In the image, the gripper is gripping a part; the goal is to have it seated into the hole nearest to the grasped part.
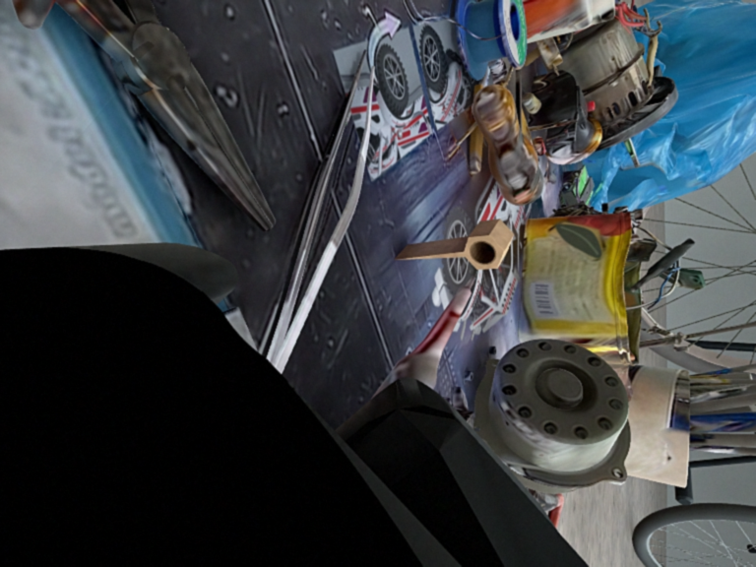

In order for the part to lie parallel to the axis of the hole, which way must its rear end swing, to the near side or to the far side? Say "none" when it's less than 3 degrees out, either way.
none

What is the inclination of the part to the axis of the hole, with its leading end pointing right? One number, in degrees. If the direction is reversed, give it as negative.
-1
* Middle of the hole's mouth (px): (482, 253)
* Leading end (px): (473, 277)
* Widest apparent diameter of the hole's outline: 24 px
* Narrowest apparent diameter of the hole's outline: 20 px
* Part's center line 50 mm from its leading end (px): (426, 357)
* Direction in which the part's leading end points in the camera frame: [0.45, -0.52, 0.73]
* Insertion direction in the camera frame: [0.46, -0.52, 0.72]
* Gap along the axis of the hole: 20.9 mm
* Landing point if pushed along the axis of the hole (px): (489, 252)
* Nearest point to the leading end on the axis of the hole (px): (467, 277)
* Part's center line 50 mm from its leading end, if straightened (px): (424, 356)
